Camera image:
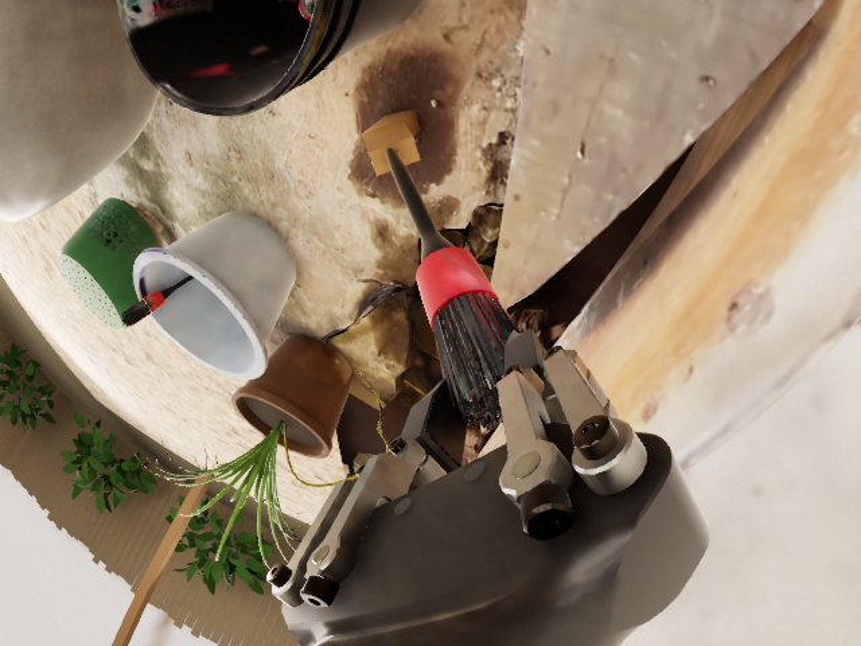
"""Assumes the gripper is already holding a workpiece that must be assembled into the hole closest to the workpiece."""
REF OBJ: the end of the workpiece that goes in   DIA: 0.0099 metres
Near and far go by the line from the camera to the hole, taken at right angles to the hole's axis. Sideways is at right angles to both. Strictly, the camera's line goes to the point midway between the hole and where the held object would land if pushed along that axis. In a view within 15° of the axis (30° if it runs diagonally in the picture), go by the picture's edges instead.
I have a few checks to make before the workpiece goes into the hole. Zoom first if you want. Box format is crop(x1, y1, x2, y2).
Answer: crop(320, 50, 460, 190)
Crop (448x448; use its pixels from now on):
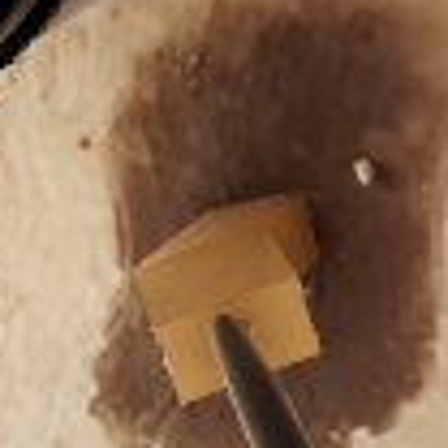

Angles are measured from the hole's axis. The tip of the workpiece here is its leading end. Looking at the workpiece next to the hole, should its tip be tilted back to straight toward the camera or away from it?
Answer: Its tip should be tilted back away from the camera.

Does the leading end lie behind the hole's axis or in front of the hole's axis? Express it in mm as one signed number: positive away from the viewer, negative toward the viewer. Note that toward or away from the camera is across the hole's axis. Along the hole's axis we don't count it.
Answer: -7

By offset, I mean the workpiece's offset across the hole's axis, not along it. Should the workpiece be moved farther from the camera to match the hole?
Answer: Yes
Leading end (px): [221, 319]
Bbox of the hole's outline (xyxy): [209, 316, 254, 358]
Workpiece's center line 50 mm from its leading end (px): [268, 416]
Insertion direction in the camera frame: [-0.25, -0.70, 0.67]
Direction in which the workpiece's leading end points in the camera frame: [-0.27, -0.74, 0.62]

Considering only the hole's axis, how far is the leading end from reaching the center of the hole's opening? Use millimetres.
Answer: Can't tell exactly at this size: about 0 to 9 mm. A closer look would settle it.
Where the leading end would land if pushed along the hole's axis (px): [218, 314]
